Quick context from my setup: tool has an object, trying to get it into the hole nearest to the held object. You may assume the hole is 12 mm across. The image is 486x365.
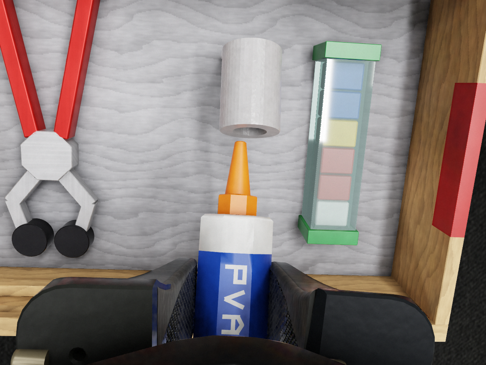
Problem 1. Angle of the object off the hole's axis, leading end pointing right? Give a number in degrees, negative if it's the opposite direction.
+1

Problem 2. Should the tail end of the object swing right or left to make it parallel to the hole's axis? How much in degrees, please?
right, 1°
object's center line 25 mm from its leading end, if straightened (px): [238, 213]
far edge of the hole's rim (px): [249, 135]
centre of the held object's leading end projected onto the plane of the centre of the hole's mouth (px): [240, 132]
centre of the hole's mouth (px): [249, 131]
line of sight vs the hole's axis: 76°
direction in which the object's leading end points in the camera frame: [0.05, -0.99, 0.13]
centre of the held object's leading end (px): [240, 142]
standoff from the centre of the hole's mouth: 3.4 mm
